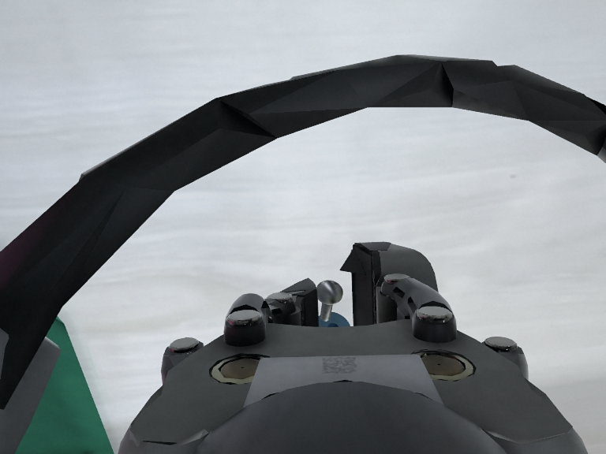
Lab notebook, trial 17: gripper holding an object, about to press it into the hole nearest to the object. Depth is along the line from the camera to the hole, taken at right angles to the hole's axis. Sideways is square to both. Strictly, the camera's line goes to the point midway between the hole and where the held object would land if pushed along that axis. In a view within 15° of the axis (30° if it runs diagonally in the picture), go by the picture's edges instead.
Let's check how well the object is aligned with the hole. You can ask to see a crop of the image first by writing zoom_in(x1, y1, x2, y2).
zoom_in(280, 280, 380, 380)
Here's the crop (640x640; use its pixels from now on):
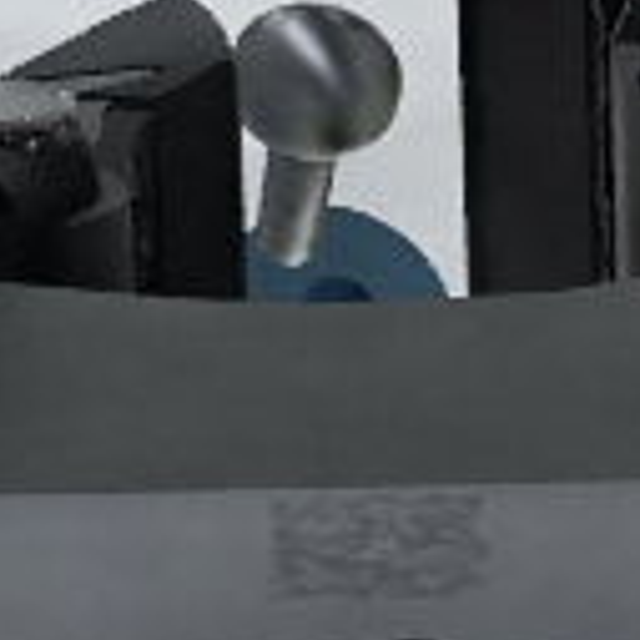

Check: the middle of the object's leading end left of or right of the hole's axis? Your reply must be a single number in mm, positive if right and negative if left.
-6.3

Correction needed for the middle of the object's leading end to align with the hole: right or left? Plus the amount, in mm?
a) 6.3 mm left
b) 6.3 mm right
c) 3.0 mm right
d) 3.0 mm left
b

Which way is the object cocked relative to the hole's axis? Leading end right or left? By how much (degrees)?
11.8° right

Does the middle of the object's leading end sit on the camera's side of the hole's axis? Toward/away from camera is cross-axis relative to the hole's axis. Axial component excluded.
Yes

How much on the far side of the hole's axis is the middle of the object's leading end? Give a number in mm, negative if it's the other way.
-7.2

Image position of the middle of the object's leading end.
(287, 240)

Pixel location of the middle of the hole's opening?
(341, 315)

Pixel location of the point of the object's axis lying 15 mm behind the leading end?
(306, 126)

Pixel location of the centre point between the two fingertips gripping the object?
(319, 141)

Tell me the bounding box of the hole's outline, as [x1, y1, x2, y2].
[301, 276, 381, 354]

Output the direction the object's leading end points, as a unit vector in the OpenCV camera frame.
[-0.05, 0.68, 0.74]

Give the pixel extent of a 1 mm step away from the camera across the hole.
11.0

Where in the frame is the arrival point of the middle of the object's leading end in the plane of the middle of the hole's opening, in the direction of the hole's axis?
(228, 332)

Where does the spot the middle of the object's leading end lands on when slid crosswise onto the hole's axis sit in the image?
(406, 224)

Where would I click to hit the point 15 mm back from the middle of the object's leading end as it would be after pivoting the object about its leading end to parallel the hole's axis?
(355, 136)
